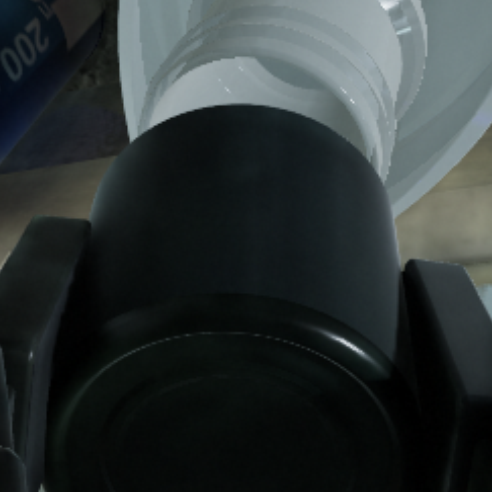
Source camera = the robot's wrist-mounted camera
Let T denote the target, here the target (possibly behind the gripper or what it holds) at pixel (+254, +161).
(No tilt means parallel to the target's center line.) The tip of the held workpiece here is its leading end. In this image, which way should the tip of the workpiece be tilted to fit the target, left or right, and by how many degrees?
Right, 10.4 degrees
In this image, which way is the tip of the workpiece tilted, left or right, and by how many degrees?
Left, 10.4 degrees
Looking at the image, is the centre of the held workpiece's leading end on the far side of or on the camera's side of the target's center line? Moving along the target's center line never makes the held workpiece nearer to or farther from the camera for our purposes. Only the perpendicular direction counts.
Far side
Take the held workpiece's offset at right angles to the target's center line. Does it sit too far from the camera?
Yes.
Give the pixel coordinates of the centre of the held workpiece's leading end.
[242, 233]
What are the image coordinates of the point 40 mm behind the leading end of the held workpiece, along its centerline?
[227, 461]
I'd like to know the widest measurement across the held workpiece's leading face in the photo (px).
304 px
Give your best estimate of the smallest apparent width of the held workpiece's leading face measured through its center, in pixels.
249 px
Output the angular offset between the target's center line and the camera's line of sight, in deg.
32.7°
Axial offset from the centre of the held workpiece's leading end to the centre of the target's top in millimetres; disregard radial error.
6.4 mm
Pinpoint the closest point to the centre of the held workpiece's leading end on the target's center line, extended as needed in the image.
[244, 185]
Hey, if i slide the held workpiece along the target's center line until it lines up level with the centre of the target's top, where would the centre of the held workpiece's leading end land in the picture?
[251, 208]
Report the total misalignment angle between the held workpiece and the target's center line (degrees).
10.6°
